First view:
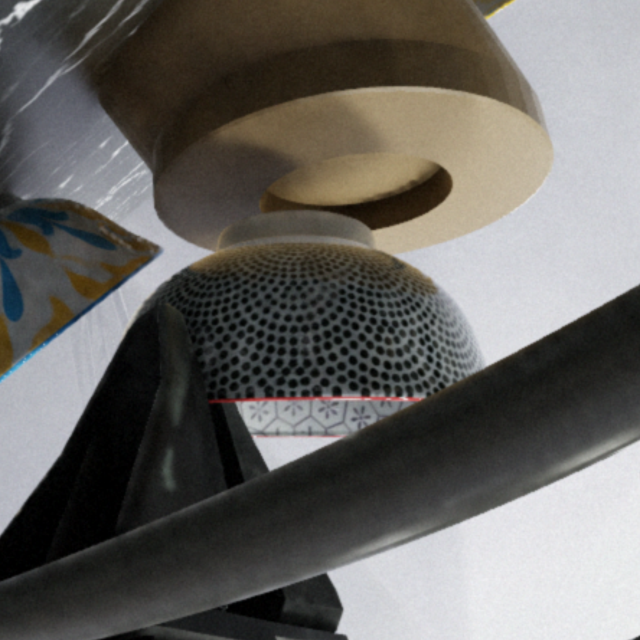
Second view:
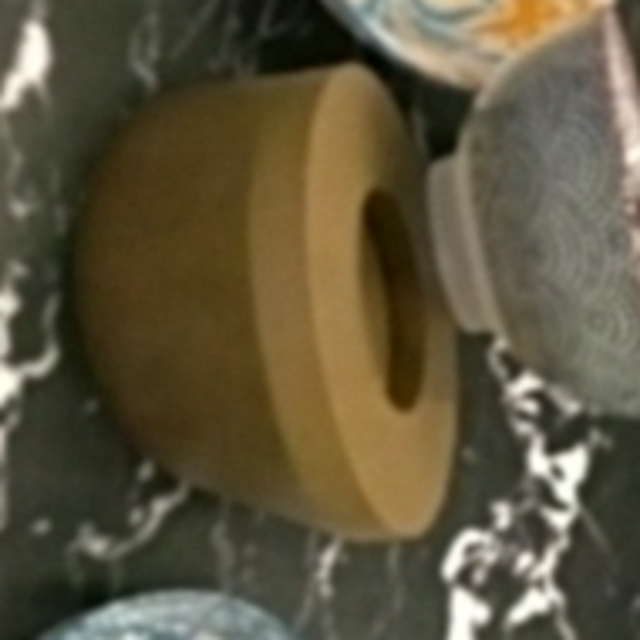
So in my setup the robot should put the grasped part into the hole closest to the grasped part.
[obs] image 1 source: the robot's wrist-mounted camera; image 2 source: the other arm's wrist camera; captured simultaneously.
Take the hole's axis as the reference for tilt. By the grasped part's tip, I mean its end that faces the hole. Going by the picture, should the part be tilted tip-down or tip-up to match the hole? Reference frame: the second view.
tip-up

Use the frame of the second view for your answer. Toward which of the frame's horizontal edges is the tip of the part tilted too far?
Toward the bottom edge

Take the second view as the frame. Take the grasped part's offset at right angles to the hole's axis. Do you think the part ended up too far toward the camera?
No

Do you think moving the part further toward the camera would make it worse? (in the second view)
No

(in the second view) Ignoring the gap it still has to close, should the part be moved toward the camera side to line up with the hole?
Yes

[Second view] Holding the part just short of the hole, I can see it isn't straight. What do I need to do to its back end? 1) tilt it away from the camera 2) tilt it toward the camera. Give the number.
2

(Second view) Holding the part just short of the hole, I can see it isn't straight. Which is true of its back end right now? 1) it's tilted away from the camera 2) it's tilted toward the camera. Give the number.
1

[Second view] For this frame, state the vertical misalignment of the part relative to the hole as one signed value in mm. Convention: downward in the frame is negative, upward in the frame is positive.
+13 mm

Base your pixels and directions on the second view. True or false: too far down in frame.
False

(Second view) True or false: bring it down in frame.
True
